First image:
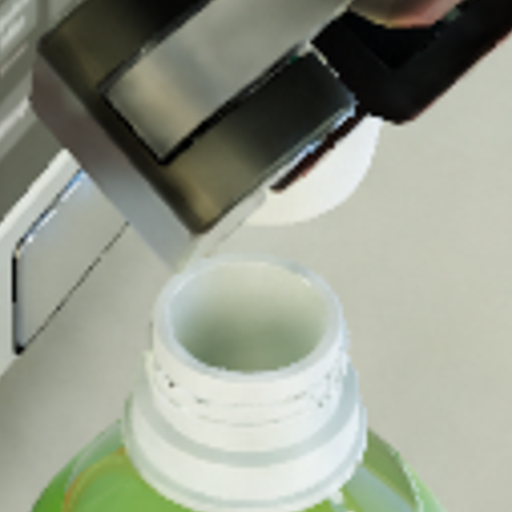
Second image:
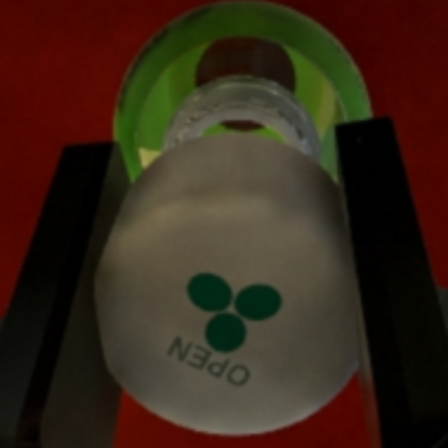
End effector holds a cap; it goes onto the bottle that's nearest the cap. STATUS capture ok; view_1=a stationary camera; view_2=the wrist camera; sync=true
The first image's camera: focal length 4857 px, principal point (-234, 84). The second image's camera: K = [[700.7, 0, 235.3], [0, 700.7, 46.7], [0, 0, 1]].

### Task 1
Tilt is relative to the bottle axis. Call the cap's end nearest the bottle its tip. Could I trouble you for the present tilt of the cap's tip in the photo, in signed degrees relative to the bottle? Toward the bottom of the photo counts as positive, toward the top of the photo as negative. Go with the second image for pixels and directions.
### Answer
-14°
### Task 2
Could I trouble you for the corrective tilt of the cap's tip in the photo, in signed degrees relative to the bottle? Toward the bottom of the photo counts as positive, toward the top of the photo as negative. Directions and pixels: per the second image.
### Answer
+14°
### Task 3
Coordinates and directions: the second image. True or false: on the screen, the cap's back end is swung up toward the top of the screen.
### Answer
False
